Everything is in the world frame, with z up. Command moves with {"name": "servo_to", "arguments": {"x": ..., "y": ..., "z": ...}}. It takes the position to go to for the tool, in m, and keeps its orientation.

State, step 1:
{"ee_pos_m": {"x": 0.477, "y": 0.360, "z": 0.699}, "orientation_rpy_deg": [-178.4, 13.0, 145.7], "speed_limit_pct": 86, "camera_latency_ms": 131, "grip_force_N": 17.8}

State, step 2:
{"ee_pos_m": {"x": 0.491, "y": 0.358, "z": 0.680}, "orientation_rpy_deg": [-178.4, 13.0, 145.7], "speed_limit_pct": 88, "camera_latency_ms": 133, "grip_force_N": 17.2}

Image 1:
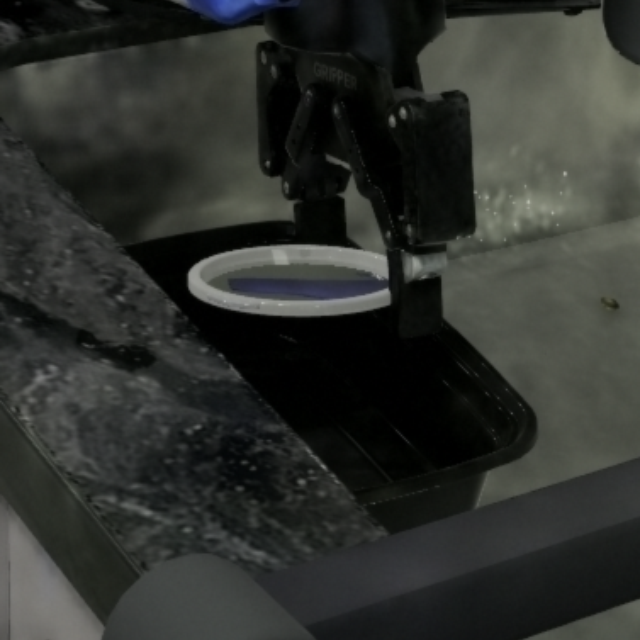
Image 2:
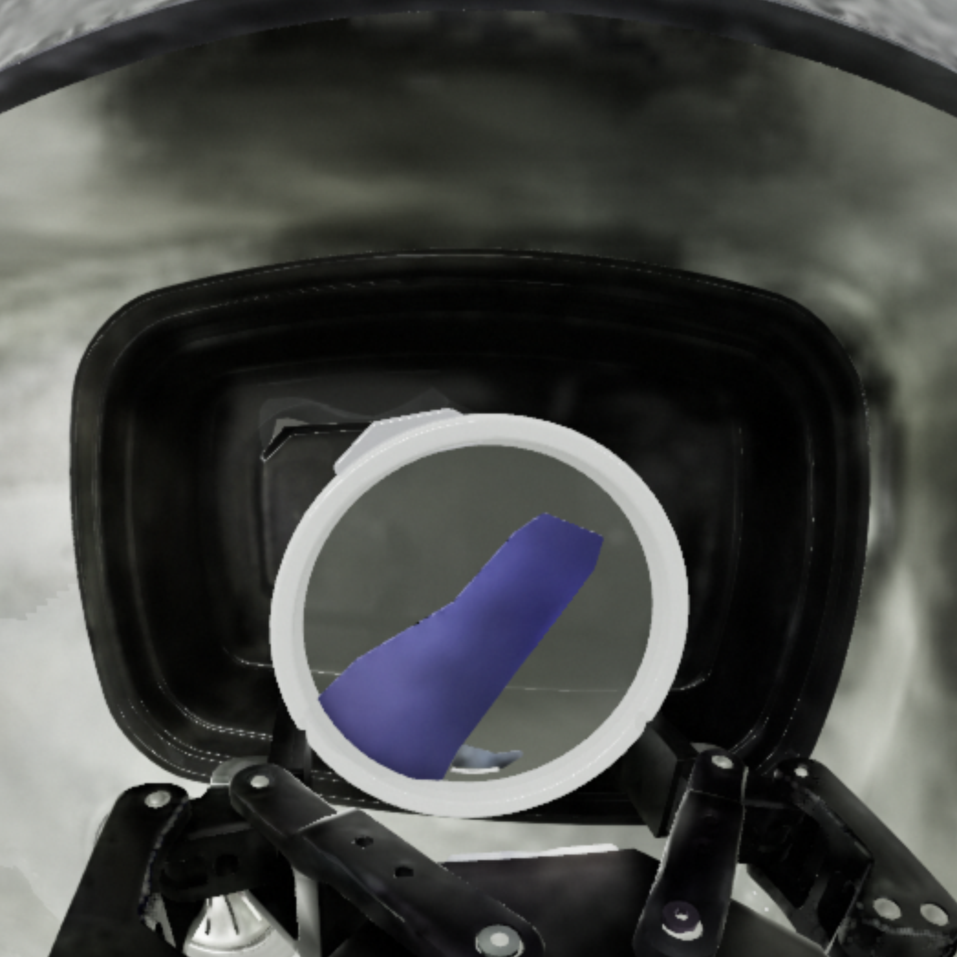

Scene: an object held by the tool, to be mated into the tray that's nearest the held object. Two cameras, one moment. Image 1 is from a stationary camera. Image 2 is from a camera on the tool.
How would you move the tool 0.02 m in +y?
{"name": "servo_to", "arguments": {"x": 0.491, "y": 0.378, "z": 0.680}}

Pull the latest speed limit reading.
88%
